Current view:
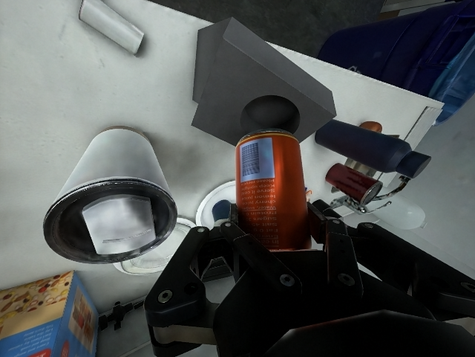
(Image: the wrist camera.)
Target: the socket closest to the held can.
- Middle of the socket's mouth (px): (268, 122)

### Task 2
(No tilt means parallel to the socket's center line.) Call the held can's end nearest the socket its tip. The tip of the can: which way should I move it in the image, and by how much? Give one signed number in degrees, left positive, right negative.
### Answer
-8°

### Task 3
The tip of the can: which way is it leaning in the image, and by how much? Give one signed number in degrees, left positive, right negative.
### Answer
8°
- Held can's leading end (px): (265, 141)
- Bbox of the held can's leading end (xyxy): [240, 127, 292, 151]

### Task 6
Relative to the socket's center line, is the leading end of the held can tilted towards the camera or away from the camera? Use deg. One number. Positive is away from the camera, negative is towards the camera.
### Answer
-17

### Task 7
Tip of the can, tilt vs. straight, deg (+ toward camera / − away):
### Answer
17°
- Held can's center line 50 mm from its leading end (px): (268, 187)
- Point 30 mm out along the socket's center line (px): (266, 142)
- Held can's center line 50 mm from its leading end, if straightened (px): (261, 181)
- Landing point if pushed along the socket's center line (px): (267, 122)
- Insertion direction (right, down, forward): [0.16, -0.85, 0.50]
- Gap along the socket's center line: 28.5 mm
